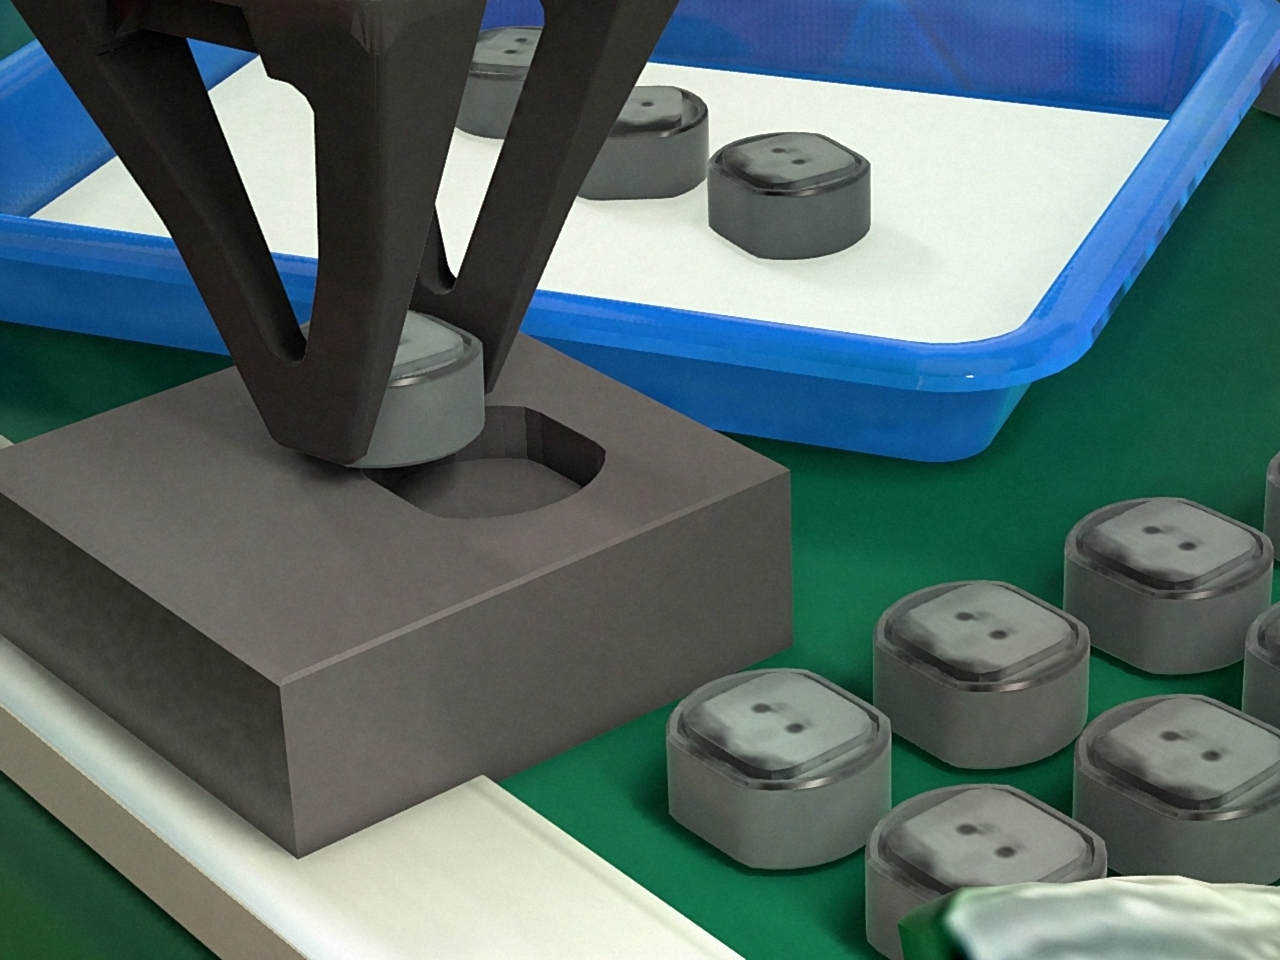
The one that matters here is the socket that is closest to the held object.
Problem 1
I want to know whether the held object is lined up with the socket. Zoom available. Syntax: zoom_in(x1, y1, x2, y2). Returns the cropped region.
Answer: zoom_in(130, 20, 820, 710)
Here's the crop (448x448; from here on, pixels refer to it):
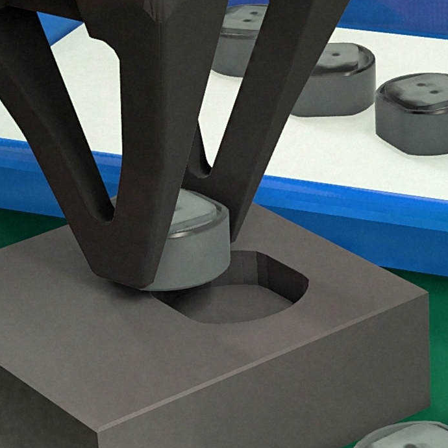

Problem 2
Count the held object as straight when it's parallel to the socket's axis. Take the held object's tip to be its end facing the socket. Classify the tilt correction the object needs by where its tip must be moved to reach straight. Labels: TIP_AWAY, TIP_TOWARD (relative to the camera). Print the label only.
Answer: TIP_AWAY

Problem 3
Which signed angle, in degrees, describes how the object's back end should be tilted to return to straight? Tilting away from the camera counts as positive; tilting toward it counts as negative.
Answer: -3°

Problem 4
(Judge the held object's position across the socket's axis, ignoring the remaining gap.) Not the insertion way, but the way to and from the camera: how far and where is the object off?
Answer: 10 mm too far from the camera

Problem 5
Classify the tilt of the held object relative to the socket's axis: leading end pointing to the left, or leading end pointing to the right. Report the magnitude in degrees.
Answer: left, 2°

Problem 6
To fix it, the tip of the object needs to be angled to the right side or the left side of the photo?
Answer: It needs to be angled to the right side.

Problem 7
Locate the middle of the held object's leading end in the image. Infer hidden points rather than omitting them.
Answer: [164, 266]

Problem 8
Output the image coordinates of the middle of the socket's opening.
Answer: [229, 285]

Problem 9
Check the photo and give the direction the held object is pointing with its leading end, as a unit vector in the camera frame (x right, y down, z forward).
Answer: [0.01, 0.91, 0.41]

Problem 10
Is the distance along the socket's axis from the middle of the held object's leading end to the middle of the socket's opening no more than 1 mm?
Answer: yes

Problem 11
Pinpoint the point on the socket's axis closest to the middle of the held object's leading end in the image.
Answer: [229, 282]

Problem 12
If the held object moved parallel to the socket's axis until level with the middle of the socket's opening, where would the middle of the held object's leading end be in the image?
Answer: [164, 269]
